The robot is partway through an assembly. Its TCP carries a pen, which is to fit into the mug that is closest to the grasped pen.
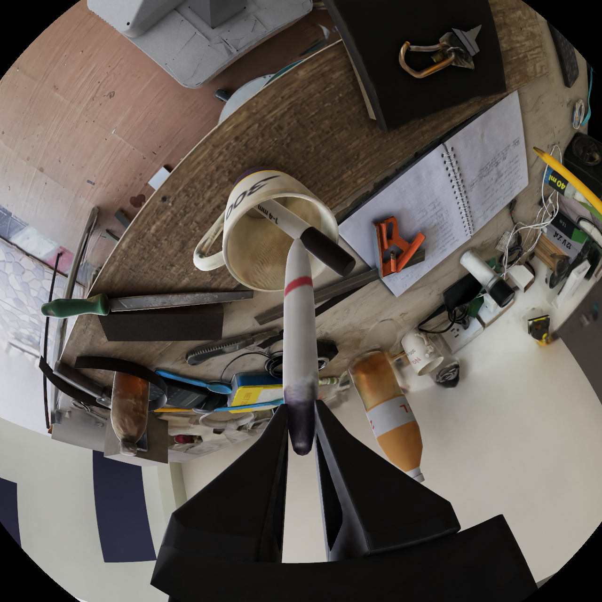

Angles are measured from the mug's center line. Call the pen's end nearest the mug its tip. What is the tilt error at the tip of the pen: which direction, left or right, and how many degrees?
Right, 17°
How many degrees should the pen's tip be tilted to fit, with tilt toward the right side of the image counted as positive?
-17°
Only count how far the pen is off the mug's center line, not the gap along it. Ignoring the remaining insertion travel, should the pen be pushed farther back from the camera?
Yes.
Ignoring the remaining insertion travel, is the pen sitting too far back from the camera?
No.
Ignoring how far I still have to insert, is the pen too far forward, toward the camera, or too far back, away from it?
It's too far forward.
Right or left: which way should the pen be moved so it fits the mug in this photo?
left
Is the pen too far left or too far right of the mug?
right
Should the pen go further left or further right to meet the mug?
left
